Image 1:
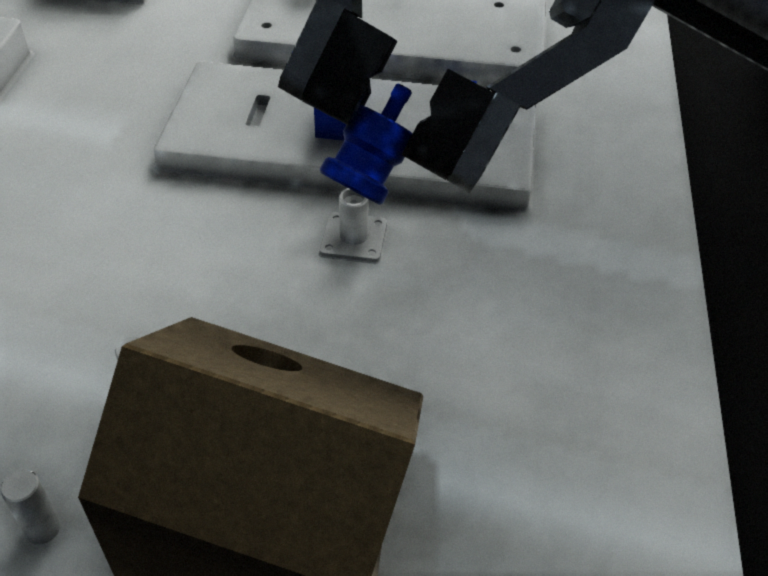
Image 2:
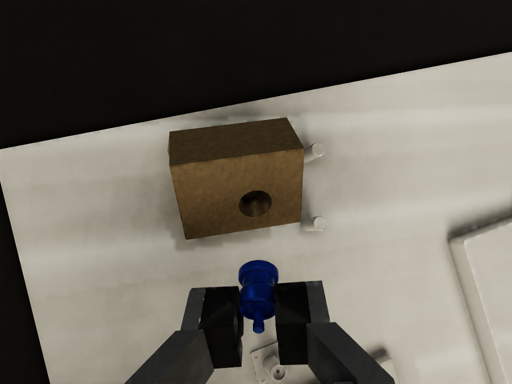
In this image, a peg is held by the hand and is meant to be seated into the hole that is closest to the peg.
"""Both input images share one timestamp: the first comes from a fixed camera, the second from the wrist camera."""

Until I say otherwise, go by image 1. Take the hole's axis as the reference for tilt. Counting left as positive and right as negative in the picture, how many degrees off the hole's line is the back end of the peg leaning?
-10.9°

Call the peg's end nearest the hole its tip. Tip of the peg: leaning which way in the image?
Left

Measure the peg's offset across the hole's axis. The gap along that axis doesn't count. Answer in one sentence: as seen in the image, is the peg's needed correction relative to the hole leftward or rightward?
Its needed correction is leftward.
